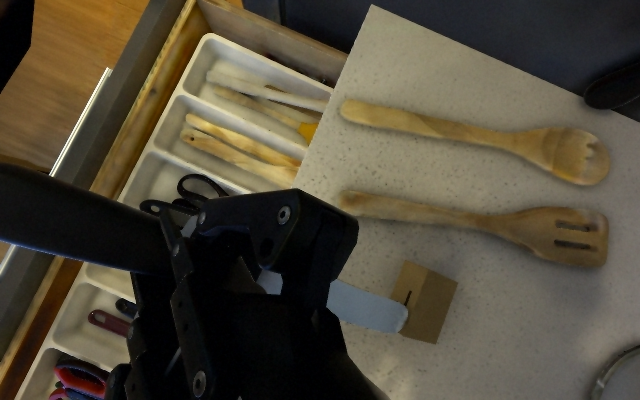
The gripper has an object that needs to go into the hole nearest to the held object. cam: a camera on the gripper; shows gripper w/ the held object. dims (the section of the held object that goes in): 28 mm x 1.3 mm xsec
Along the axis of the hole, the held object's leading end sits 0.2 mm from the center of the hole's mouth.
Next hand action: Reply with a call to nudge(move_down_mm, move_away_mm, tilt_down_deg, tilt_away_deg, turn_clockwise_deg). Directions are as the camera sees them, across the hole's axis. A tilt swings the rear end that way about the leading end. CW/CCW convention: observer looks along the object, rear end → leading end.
nudge(-11.6, 4.6, 0, 0, -3)

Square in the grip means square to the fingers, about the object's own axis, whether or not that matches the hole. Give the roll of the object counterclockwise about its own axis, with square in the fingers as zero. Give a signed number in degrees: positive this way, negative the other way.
9
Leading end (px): [405, 321]
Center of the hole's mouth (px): [404, 306]
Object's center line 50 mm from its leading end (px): [365, 309]
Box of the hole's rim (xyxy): [398, 290, 411, 322]
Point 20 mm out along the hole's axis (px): [390, 301]
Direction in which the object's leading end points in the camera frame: [0.76, 0.38, 0.52]
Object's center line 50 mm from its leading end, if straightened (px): [366, 309]
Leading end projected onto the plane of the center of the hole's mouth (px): [406, 321]
